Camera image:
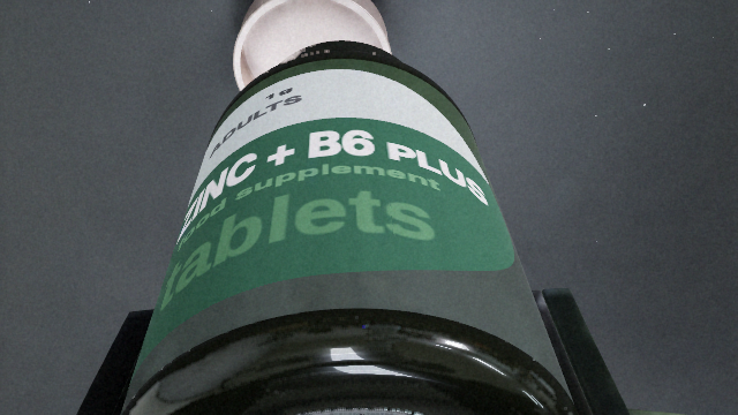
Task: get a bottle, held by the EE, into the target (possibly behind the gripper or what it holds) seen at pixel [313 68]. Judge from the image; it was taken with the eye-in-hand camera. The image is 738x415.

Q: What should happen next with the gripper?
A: Swing the bottle's tail end 3° away from the viewer, pivoting on its leading end. Move the bottle 9.6 mm to the left and 7.5 mm away from the viewer. Then slide it straight in.
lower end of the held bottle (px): (342, 125)
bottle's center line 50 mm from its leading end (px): (344, 233)
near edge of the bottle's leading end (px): (348, 40)
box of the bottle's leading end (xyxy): [253, 39, 429, 198]
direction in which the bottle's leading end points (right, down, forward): [-0.04, -0.56, 0.83]
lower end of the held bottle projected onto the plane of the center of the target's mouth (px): (343, 50)
